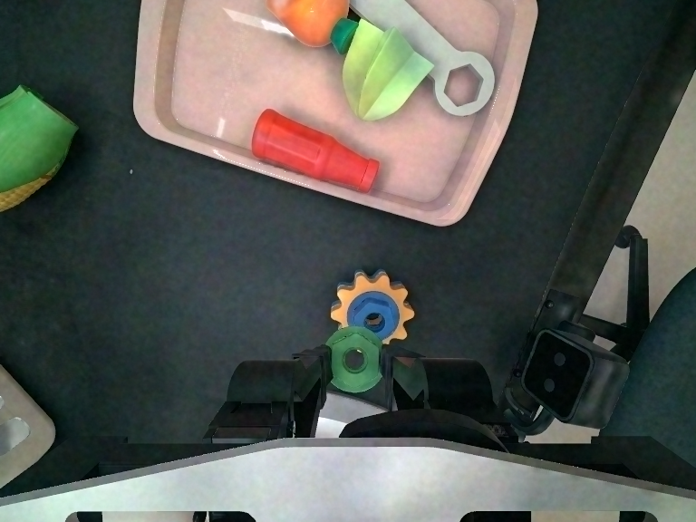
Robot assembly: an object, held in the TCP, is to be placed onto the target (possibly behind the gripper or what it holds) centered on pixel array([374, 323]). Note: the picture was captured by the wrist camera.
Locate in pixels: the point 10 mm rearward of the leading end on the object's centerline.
(354, 359)
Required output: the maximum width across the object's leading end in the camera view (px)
66
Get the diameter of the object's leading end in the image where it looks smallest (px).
64
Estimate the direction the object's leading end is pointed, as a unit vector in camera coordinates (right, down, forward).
[-0.01, 0.20, 0.98]
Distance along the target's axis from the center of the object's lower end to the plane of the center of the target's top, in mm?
29.8 mm
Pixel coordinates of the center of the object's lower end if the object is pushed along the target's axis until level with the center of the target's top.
(352, 336)
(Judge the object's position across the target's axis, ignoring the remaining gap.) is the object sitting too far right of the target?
no
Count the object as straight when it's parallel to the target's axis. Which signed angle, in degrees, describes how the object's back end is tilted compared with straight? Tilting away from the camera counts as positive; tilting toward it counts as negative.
-21°
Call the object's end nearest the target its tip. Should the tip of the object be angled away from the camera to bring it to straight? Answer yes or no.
no
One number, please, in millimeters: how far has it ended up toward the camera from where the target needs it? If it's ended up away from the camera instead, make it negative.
-6.6 mm
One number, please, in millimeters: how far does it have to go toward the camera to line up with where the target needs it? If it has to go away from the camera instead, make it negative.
+6.6 mm
